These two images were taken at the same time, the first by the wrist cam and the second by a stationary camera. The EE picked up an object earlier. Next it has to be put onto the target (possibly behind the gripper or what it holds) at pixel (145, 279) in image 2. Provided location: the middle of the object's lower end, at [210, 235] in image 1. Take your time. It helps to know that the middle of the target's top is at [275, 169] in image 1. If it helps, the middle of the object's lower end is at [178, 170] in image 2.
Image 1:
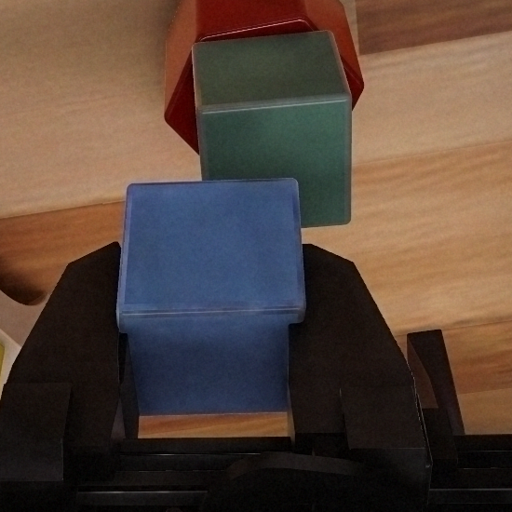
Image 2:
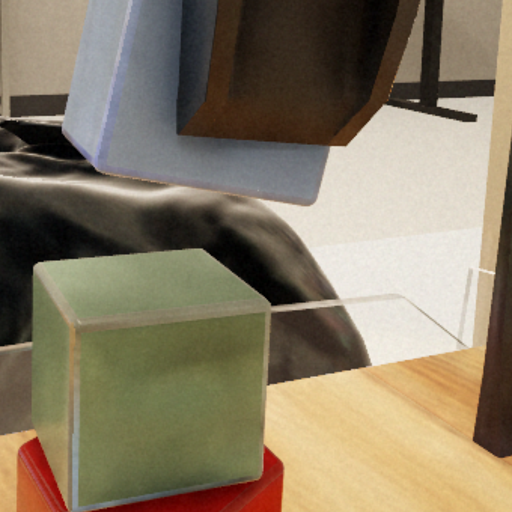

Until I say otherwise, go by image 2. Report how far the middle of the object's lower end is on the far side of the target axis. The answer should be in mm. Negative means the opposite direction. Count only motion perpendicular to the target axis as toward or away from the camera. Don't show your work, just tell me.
-12.7
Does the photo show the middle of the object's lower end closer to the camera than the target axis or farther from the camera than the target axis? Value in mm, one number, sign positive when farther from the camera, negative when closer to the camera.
-12.7
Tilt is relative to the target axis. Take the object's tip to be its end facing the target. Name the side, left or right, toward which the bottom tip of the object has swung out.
left
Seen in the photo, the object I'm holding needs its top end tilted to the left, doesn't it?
Yes
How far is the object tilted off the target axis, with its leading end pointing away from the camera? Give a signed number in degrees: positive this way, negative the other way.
-4
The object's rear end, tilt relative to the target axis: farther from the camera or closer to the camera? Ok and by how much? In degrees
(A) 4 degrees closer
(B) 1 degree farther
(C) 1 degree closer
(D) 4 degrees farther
D
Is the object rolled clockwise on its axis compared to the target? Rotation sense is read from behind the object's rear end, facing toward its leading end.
Yes
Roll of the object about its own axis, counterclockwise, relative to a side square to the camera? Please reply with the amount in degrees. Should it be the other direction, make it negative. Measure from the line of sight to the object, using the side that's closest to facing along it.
17
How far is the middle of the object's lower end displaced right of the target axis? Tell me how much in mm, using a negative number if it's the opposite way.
4.5
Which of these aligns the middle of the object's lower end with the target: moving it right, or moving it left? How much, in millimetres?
Left, 4.5 mm
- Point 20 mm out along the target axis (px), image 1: [286, 229]
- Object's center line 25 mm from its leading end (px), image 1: [218, 346]
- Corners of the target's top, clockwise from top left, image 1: [195, 107], [354, 95], [350, 228], [204, 237]
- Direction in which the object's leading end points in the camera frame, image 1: [0.00, -0.73, 0.68]
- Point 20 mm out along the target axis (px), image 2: [147, 150]
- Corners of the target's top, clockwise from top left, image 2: [32, 259], [205, 246], [273, 301], [68, 323]
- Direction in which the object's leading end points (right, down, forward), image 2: [-0.21, 0.97, 0.08]
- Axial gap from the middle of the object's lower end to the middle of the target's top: 19.7 mm
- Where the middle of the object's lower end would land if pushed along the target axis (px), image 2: [176, 309]
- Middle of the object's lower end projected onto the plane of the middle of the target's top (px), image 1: [205, 177]
